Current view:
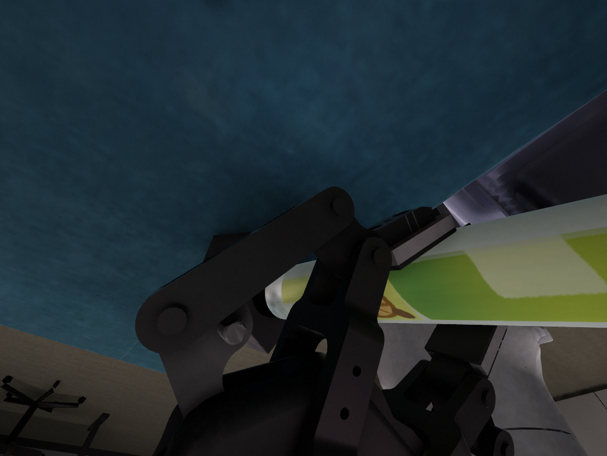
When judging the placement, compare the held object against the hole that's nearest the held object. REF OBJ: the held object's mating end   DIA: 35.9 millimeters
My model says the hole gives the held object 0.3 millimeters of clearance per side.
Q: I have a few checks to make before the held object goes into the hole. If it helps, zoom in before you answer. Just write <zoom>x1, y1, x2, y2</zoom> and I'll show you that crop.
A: <zoom>230, 146, 540, 456</zoom>
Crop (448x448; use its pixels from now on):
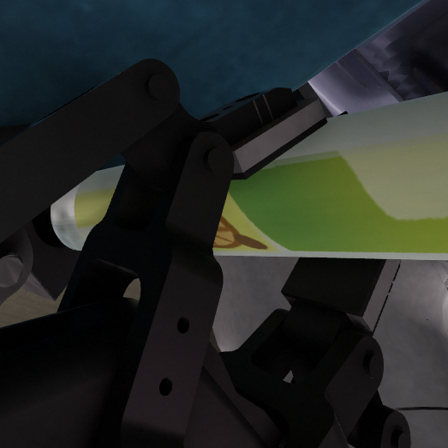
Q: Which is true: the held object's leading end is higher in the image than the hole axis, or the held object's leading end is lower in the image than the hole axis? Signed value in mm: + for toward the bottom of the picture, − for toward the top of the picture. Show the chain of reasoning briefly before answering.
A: Leading end at (78, 212), hole at (62, 211)
Gap along the axis ≈ 17.8 mm
Pushed straight in, it lands at (60, 212)
Its miss has a component of 0.9 px toward the bottom of the picture
Scale that way ≈ 1.91 px/mm
Offset = 0.9 / 1.91 = 0.5 mm
Answer: 0.5
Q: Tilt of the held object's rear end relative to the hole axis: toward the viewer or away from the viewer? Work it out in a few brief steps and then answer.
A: If it were straight, the held object would be seen about 33° from end-on
It's seen about 36° from end-on
Its rear end leans 36 - 33 = 3° away from the viewer, so its leading end points toward the viewer
Answer: away
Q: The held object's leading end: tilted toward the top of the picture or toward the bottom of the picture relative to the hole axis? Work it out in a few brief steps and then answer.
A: Leading end at (78, 212)
50 mm back along its center line: (150, 205)
If it were straight, that would be at (146, 212)
The difference has a component of 7.4 px toward the top of the picture
At about 2.55 px/mm, that's 7.4 / 2.55 = 2.9 mm
Its rear end leans asin(2.9 / 50) = 3° that way, so its leading end points toward the bottom of the picture
Answer: down
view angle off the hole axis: 30 degrees
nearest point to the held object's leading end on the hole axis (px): (80, 211)
